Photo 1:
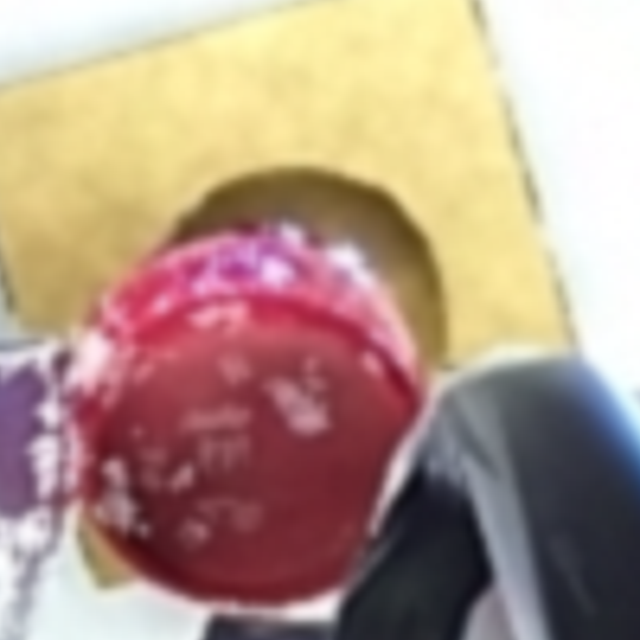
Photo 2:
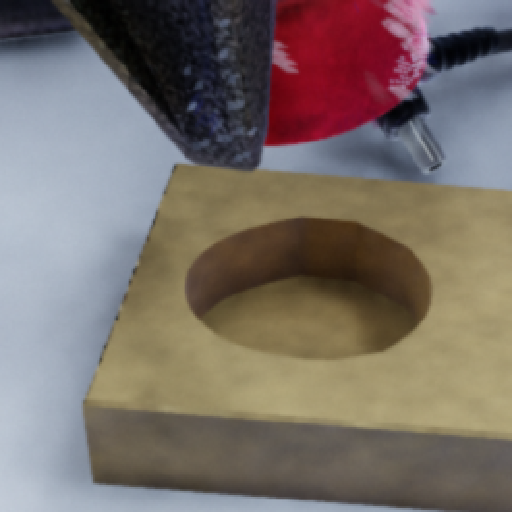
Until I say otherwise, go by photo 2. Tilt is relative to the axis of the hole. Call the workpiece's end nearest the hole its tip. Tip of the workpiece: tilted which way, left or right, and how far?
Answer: 13° to the right

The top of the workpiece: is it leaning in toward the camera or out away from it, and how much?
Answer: In toward the camera, 4 degrees

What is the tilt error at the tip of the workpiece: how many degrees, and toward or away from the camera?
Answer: 4° away from the camera

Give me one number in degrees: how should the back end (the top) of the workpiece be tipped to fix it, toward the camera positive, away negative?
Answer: -4°
